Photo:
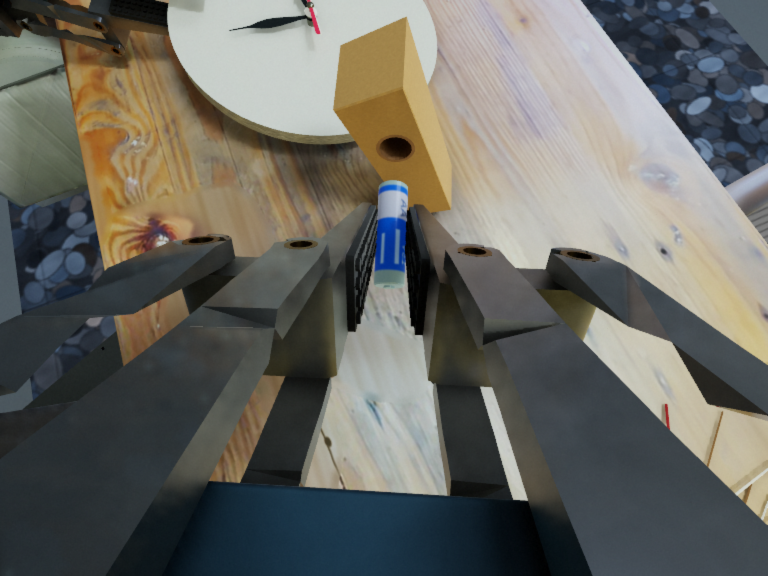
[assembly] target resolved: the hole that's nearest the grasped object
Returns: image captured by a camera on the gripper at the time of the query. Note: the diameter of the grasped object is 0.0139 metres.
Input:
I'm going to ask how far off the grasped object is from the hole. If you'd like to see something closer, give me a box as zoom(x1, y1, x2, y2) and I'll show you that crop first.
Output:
zoom(260, 50, 500, 290)
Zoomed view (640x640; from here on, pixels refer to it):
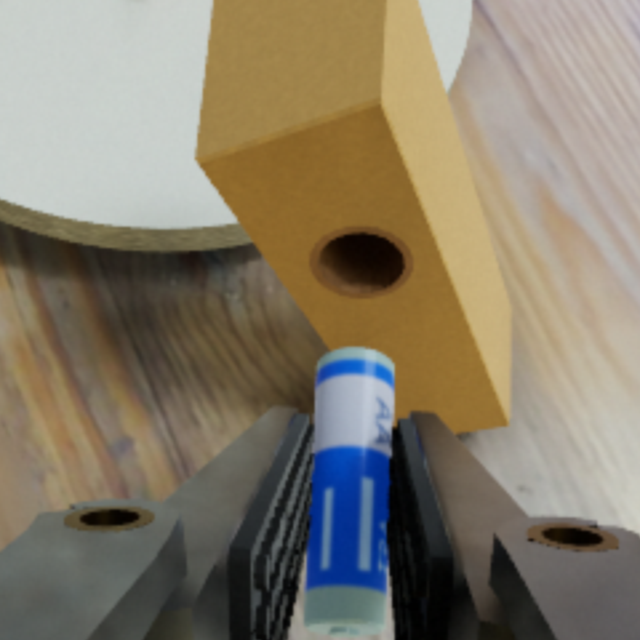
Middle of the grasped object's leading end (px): (355, 366)
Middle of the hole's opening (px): (361, 264)
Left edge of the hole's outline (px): (317, 262)
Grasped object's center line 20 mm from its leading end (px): (351, 472)
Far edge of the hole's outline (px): (359, 293)
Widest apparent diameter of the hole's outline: 87 px
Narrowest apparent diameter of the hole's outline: 60 px
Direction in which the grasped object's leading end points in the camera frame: [0.05, -0.98, 0.17]
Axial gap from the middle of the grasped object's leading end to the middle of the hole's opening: 24 mm
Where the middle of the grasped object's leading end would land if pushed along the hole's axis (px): (362, 251)
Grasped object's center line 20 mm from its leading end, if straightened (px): (350, 469)
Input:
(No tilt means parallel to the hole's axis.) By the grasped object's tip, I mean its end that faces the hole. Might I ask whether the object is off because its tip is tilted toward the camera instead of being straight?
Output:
Yes
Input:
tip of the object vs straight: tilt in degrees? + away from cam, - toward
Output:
-3°
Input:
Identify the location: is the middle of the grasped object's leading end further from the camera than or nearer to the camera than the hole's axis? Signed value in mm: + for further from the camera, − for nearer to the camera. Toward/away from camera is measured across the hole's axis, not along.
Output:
-4
